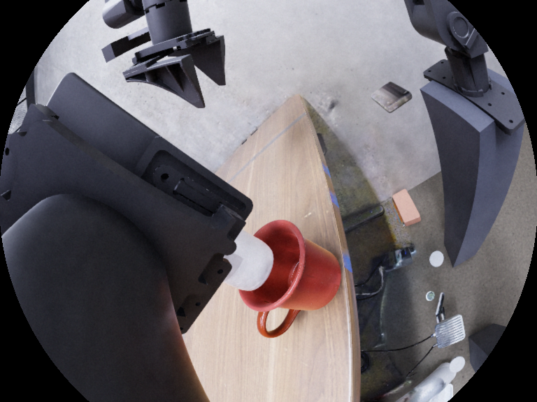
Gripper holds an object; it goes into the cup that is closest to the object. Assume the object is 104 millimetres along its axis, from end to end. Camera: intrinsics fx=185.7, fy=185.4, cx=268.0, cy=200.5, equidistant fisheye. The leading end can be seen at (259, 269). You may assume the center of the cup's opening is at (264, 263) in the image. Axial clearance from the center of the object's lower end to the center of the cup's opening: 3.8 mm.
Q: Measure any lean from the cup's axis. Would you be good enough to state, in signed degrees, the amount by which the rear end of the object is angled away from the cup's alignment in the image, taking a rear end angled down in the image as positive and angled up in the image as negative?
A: -6.4°

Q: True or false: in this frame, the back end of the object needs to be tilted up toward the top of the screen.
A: False

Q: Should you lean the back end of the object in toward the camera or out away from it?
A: toward

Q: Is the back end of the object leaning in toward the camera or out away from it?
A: away

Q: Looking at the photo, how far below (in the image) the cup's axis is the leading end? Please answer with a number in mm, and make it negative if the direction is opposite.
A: 7.5

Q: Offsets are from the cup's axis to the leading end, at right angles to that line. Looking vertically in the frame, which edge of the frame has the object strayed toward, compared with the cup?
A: The bottom edge

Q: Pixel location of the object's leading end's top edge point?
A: (268, 250)

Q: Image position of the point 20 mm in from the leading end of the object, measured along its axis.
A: (242, 260)

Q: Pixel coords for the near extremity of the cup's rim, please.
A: (296, 272)

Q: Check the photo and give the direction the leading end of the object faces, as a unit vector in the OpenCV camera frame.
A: [0.75, 0.55, 0.37]

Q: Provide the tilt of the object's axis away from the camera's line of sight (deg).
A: 59.5

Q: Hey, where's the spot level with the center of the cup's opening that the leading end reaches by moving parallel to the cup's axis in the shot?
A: (262, 270)
